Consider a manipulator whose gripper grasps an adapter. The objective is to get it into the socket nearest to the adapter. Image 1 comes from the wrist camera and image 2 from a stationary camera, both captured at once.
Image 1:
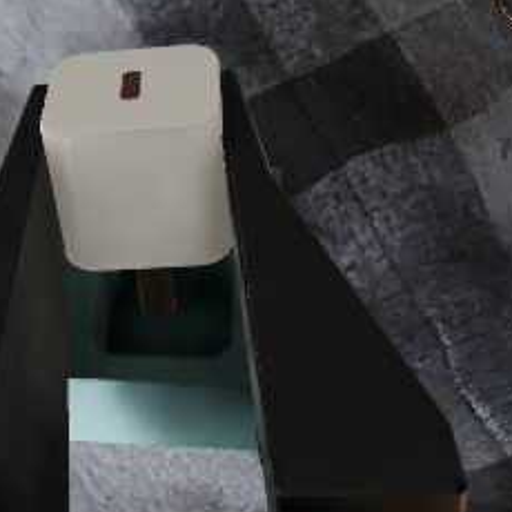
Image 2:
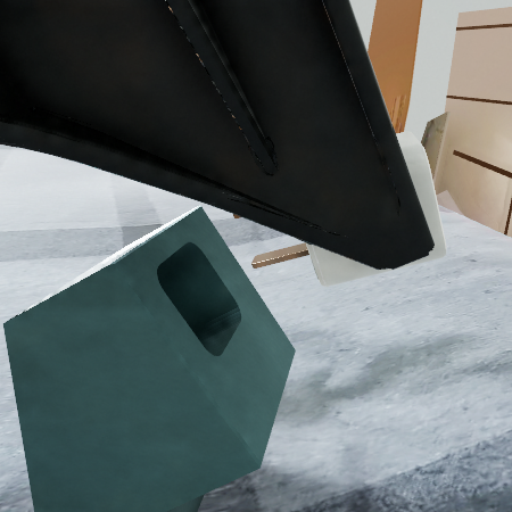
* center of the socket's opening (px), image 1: (164, 300)
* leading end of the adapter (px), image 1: (160, 287)
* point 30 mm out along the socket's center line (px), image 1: (148, 212)
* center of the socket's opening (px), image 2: (203, 296)
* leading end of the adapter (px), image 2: (244, 238)
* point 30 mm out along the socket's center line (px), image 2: (308, 241)
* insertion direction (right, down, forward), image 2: [-0.88, 0.45, 0.14]
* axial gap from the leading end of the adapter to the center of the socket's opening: 17.4 mm
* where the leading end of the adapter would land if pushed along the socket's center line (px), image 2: (183, 271)
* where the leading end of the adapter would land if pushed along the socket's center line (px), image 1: (168, 335)
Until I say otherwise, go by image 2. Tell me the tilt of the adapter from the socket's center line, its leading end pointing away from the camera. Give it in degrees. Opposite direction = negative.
-4
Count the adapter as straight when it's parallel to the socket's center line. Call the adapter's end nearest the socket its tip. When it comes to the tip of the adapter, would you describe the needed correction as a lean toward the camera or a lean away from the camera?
Away
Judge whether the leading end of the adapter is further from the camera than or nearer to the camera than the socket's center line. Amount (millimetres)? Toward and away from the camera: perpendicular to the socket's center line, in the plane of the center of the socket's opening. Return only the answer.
2.7 mm nearer
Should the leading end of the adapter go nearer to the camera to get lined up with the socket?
no
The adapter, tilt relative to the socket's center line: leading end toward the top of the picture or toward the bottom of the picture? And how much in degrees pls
13 deg up
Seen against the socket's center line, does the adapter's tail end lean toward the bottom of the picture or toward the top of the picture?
down
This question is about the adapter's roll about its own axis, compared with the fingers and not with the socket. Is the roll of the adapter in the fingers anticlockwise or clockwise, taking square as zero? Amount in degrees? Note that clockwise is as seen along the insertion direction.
1 deg clockwise
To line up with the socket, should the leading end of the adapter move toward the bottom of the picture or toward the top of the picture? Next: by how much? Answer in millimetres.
7.6 mm down
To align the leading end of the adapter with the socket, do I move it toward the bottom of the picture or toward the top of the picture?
down
